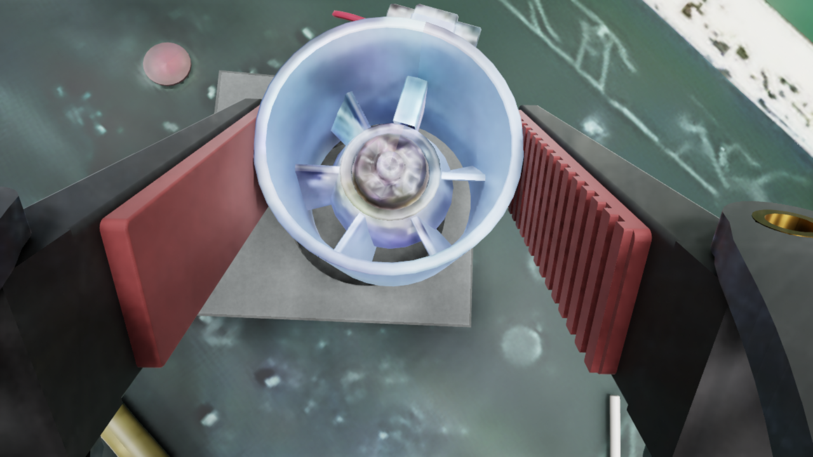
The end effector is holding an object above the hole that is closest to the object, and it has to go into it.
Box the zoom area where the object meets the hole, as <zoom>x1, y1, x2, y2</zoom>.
<zoom>180, 30, 560, 410</zoom>
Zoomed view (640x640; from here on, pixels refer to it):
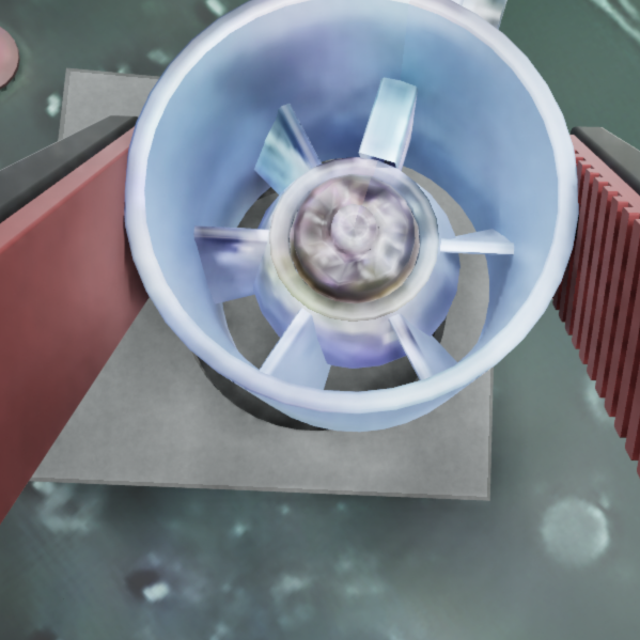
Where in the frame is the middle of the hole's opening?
[316, 296]
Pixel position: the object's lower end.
[356, 284]
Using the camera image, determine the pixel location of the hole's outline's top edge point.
[317, 168]
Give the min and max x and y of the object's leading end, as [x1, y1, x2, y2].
[209, 146, 501, 431]
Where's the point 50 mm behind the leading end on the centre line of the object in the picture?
[353, 197]
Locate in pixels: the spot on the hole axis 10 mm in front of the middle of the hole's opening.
[317, 287]
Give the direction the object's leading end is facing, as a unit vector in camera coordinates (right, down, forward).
[-0.02, 0.17, 0.99]
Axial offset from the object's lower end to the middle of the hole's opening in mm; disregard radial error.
Unclear from nearly end-on: probably 25 to 44 mm. A side view would help.
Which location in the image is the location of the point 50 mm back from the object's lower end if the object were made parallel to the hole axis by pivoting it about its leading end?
[386, 205]
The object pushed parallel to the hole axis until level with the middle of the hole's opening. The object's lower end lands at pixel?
[345, 311]
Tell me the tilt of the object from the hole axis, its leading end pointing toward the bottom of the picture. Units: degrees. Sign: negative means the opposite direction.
1
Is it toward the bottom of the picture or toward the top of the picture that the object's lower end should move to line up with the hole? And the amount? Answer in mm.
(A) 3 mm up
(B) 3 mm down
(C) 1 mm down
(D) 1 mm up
A
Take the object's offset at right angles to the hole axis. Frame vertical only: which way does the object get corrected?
Toward the top
